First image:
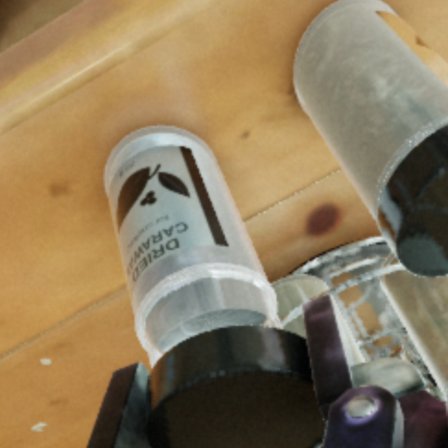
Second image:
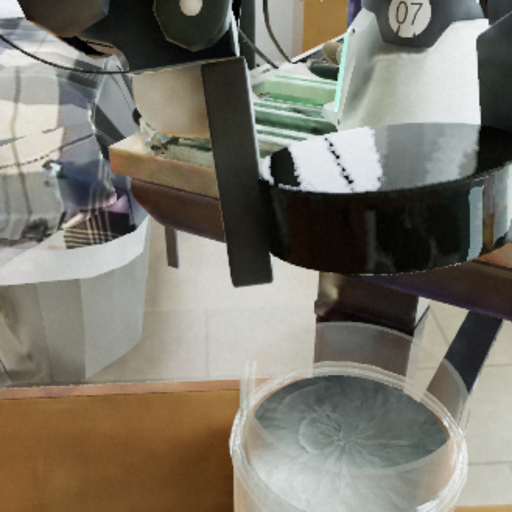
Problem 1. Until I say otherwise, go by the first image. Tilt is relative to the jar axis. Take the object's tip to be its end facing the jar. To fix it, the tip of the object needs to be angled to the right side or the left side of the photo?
It needs to be angled to the left side.
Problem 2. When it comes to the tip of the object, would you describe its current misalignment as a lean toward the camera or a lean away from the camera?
Away
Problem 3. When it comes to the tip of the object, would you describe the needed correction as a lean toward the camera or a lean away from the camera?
Toward
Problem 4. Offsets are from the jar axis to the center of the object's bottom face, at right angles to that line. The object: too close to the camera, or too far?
Too close
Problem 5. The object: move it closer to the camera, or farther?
Farther
